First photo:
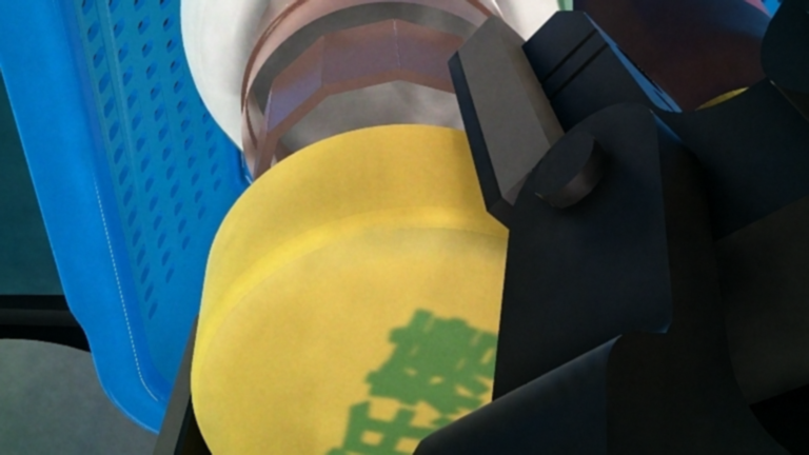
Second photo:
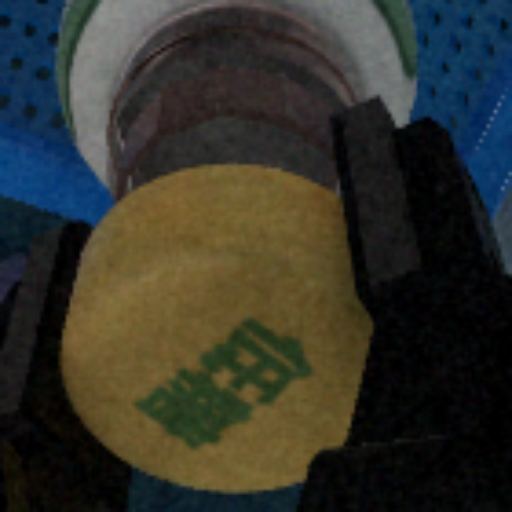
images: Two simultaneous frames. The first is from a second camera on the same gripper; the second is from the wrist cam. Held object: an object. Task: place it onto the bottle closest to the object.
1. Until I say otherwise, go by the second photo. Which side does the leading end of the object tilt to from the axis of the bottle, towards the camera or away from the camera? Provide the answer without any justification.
towards
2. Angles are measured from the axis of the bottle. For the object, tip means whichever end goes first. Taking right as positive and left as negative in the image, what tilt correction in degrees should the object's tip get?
-2.1°
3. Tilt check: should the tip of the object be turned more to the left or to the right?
left
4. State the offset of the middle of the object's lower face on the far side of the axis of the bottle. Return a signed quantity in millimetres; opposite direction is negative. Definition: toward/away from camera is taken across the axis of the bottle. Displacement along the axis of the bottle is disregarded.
1
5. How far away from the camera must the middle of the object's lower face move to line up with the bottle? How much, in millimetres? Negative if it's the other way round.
-1
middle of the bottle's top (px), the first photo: (394, 196)
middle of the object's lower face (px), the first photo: (399, 292)
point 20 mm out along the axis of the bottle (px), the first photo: (403, 306)
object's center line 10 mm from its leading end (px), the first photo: (407, 356)
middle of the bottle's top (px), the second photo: (235, 217)
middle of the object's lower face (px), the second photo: (235, 296)
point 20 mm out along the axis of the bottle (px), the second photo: (233, 300)
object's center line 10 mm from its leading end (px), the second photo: (231, 347)
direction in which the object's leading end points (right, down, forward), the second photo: [0.10, -0.43, 0.90]
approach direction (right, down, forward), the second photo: [0.06, -0.39, 0.92]
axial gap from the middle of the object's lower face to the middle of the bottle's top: 18 mm
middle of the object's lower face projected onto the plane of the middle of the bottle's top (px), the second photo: (236, 220)
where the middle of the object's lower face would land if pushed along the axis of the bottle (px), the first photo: (390, 193)
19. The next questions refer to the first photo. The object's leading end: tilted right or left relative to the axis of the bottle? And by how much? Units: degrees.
1.4° left
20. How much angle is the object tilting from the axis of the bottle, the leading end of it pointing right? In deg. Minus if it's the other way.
-1.4
